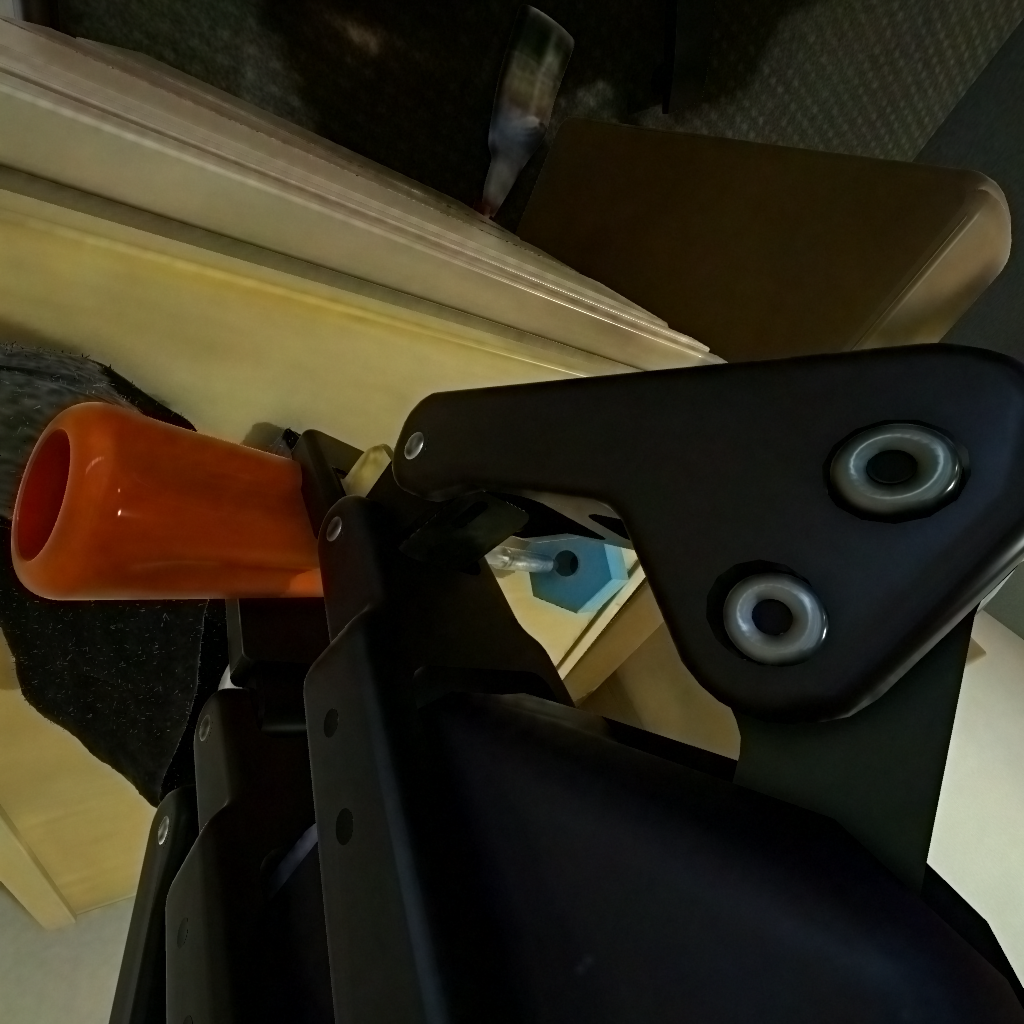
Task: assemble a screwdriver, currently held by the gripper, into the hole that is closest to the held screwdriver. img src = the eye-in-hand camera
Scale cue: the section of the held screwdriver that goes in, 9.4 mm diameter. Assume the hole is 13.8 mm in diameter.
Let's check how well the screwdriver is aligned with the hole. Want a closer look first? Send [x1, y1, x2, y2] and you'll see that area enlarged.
[510, 530, 610, 630]
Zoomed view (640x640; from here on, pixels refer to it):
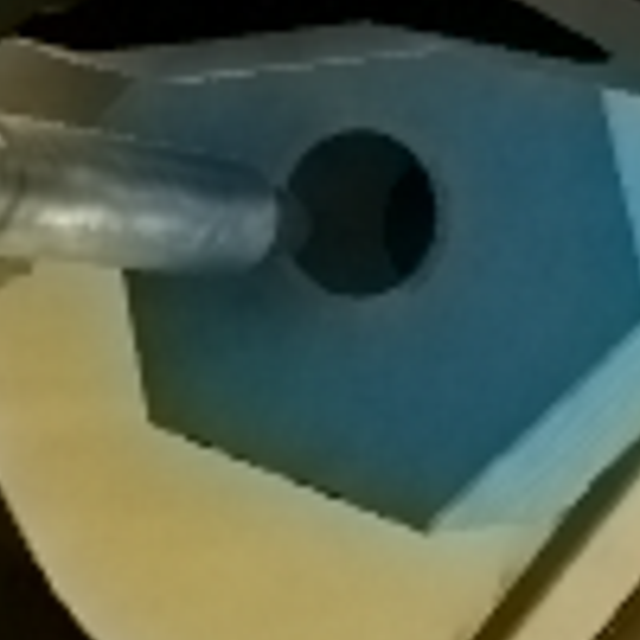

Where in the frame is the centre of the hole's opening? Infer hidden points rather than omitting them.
x=357, y=213

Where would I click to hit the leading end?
x=302, y=227

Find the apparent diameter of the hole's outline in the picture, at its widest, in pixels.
169 px

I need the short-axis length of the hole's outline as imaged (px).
154 px

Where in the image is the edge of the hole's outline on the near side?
x=436, y=223

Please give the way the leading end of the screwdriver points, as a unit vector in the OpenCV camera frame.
[0.49, 0.16, 0.86]

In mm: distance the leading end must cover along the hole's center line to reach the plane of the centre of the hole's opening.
1.4 mm

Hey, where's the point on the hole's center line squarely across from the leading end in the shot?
x=351, y=212

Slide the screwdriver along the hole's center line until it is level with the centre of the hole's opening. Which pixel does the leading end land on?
x=309, y=227

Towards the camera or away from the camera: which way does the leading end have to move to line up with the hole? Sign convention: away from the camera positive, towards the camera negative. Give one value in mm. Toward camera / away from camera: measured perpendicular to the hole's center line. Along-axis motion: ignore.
-4.1

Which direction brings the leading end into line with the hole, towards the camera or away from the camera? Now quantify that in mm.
Towards, 4.1 mm

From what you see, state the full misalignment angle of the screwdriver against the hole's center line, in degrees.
1°
